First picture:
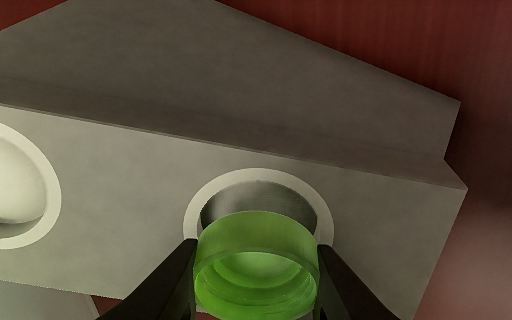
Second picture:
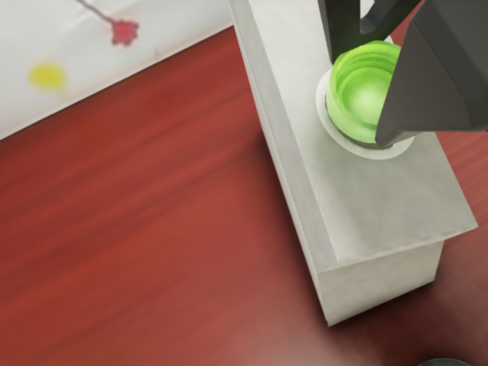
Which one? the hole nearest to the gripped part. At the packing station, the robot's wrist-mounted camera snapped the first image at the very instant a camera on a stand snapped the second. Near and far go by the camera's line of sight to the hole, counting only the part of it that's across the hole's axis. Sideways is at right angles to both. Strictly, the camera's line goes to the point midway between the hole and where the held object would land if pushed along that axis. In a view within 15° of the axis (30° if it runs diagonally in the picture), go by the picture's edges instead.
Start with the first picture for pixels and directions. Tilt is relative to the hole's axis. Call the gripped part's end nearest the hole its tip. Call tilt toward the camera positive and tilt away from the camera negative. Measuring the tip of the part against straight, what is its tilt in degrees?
+15°
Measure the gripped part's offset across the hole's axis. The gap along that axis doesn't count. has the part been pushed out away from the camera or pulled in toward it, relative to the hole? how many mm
pushed out away from the camera, 2 mm
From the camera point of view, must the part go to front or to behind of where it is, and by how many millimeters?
To front, 2 mm
